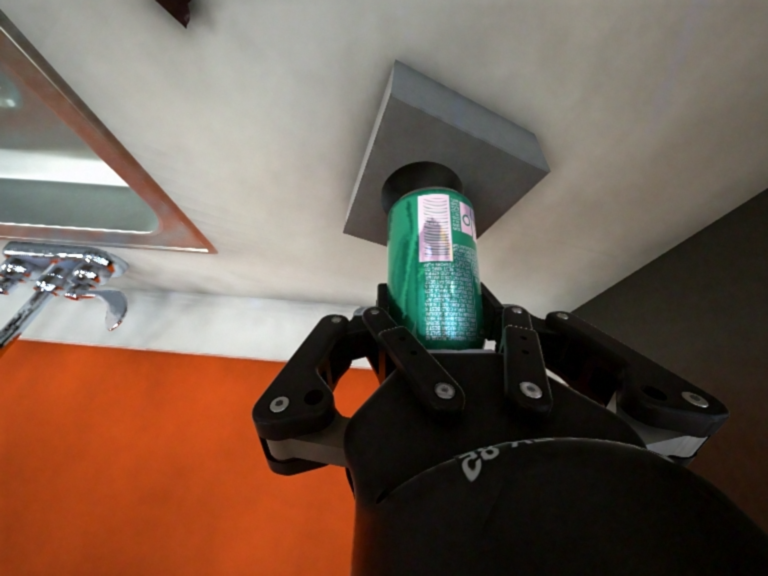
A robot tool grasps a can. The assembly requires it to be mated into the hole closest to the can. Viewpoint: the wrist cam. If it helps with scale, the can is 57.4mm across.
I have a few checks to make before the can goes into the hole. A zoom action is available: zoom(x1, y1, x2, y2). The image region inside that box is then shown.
zoom(280, 120, 590, 430)
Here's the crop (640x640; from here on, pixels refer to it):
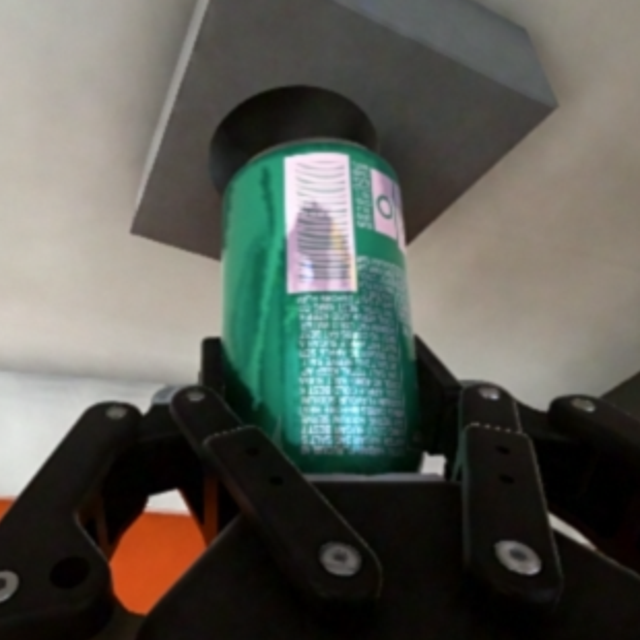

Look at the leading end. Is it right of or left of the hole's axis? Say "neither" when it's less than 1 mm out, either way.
Right

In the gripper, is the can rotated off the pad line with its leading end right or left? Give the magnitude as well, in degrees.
1° right

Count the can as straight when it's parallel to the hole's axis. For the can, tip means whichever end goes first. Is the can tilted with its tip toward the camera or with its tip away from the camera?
It's tilted 16° with its tip toward the camera.

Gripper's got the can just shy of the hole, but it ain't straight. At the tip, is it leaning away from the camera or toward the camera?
Toward

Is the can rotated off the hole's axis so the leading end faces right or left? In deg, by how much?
1° left

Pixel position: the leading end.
(307, 182)

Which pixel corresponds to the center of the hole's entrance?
(291, 165)

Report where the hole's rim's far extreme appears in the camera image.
(292, 225)

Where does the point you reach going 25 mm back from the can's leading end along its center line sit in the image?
(310, 250)

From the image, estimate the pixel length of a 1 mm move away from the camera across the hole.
2.4

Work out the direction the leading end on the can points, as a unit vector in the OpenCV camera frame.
[0.01, -0.97, 0.26]

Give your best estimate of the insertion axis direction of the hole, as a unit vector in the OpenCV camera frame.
[0.08, -0.86, 0.51]

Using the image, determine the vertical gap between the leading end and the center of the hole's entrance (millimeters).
8.2

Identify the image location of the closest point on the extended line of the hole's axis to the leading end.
(291, 181)

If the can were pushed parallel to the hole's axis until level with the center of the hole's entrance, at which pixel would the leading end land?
(307, 165)

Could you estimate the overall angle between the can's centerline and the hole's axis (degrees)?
16
